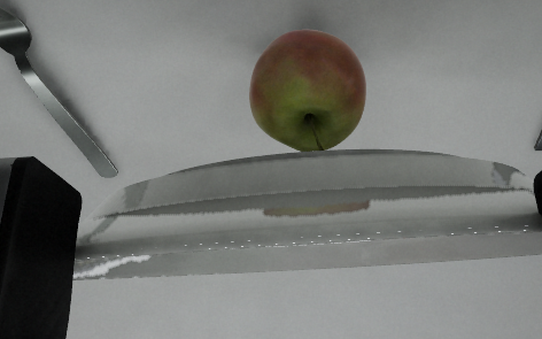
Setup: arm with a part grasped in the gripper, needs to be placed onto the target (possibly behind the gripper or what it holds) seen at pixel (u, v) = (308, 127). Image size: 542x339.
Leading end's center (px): [308, 190]
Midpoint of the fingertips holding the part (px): [299, 98]
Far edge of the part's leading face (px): [311, 211]
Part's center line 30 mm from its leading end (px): [313, 262]
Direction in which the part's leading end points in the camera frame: [-0.05, -0.97, 0.24]
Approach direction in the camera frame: [-0.02, -0.73, 0.69]
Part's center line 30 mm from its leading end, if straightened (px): [312, 250]
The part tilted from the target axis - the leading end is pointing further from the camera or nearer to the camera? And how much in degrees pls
Nearer, 30°
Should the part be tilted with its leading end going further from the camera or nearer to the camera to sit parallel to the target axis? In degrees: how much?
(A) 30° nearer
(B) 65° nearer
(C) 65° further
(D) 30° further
D
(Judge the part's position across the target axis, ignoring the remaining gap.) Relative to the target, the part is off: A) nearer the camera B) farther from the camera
A
